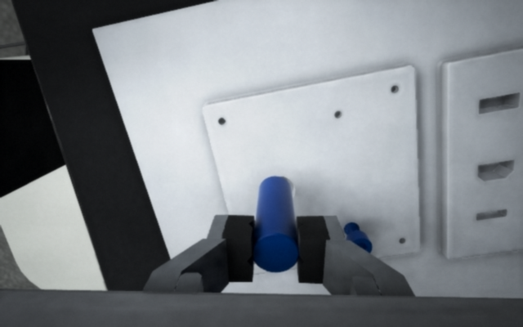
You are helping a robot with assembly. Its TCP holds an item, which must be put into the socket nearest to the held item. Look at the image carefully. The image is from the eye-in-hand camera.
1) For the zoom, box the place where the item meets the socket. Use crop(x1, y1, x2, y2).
crop(170, 110, 340, 280)
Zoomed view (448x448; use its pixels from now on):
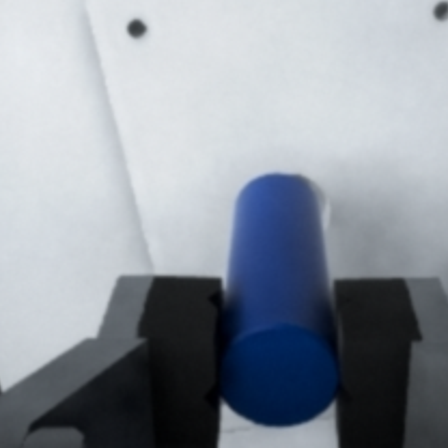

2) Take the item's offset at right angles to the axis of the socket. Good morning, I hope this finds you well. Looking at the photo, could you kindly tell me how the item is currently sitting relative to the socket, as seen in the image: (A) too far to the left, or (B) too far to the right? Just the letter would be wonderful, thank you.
A

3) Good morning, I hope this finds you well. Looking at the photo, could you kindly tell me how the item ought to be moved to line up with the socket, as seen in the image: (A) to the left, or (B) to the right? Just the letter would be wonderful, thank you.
B

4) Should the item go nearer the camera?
No

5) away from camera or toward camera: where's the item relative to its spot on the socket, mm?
toward camera, 10.6 mm

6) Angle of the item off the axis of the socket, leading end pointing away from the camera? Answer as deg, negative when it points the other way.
-1
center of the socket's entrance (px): (289, 211)
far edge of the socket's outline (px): (291, 247)
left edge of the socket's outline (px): (250, 212)
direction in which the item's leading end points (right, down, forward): [0.04, -0.35, 0.94]
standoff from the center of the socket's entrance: 23.6 mm
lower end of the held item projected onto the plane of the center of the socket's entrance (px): (276, 166)
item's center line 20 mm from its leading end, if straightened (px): (278, 263)
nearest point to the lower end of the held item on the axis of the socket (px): (292, 262)
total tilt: 1 degree
